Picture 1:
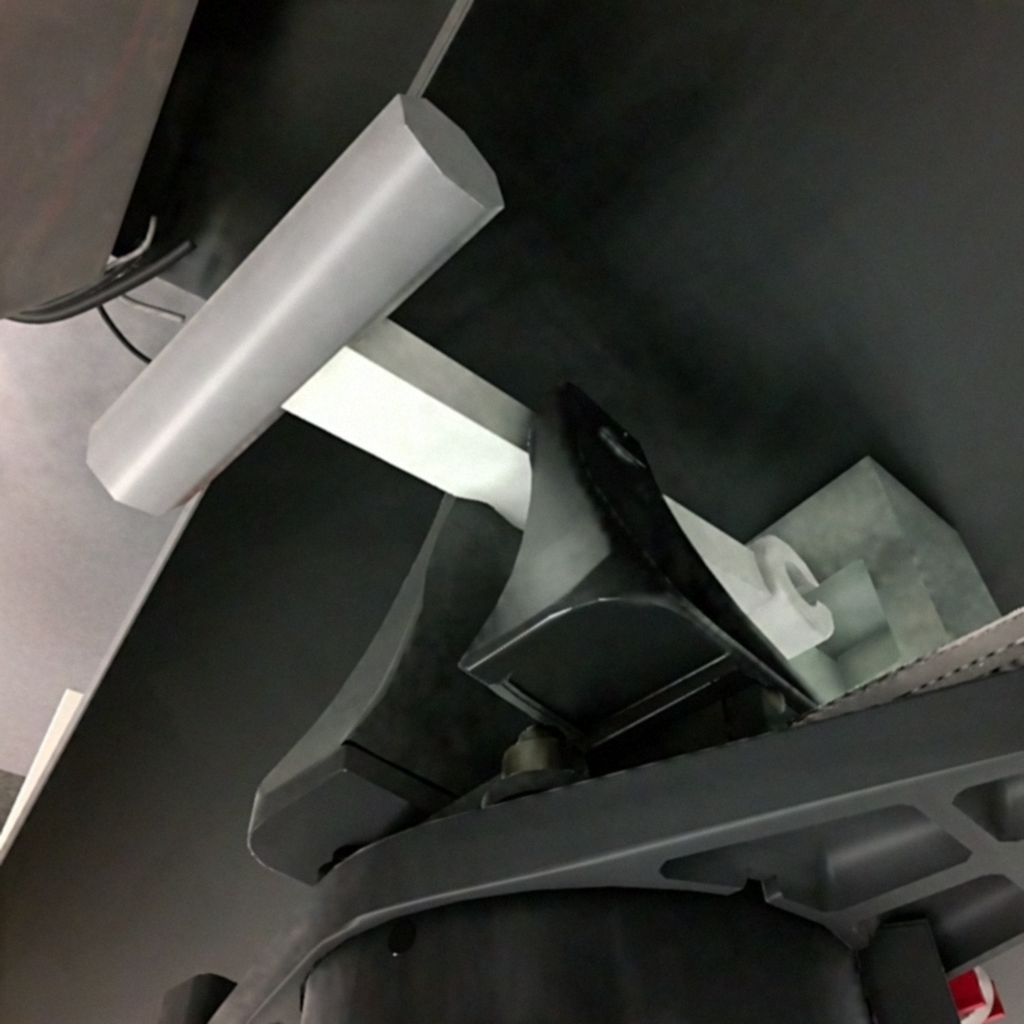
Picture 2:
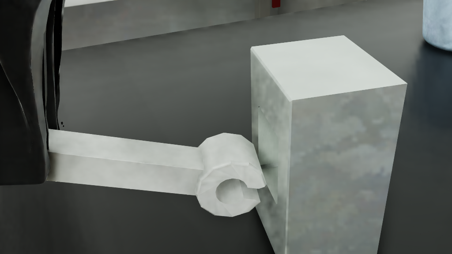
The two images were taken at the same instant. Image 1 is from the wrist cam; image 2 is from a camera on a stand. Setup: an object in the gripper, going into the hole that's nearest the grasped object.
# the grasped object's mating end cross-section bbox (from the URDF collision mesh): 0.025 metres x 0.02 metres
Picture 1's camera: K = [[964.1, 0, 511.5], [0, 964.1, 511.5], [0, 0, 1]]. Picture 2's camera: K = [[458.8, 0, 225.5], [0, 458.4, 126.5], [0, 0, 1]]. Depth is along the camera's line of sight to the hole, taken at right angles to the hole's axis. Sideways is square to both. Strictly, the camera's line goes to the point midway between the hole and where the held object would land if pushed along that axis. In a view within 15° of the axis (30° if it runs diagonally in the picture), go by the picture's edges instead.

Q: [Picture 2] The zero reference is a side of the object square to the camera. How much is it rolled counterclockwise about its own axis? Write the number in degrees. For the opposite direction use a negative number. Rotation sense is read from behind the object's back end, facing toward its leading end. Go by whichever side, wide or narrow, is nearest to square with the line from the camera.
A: -36
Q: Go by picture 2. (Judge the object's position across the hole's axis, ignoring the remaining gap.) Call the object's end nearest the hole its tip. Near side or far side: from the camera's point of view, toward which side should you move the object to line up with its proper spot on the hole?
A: Far side
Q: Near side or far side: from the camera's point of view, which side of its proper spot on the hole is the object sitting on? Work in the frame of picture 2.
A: Near side
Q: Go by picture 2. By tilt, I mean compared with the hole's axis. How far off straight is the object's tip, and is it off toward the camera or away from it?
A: 6°, away from the camera
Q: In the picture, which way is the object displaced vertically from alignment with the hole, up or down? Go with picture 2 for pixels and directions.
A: Down
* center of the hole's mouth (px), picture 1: (832, 635)
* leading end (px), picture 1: (788, 621)
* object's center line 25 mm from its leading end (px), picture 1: (731, 588)
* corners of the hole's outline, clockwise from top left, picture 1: (773, 615), (861, 556), (902, 658), (801, 718)
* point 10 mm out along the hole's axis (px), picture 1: (803, 614)
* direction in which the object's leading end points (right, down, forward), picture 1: [0.67, 0.35, 0.65]
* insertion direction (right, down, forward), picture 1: [0.76, 0.50, 0.42]
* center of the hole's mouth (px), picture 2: (267, 154)
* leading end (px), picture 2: (258, 178)
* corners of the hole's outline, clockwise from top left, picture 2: (258, 104), (278, 138), (277, 206), (258, 167)
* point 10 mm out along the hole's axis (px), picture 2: (242, 158)
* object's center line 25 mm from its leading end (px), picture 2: (194, 170)
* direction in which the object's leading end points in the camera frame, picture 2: [0.97, 0.13, 0.23]
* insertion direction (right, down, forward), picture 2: [0.98, -0.15, 0.16]
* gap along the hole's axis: 5.4 mm
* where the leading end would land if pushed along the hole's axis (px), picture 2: (272, 175)
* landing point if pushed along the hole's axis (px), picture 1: (803, 631)
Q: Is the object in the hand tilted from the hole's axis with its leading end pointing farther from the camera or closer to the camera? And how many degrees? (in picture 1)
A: 16° farther
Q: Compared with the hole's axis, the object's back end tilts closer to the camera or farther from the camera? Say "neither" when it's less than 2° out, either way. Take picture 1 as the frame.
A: closer
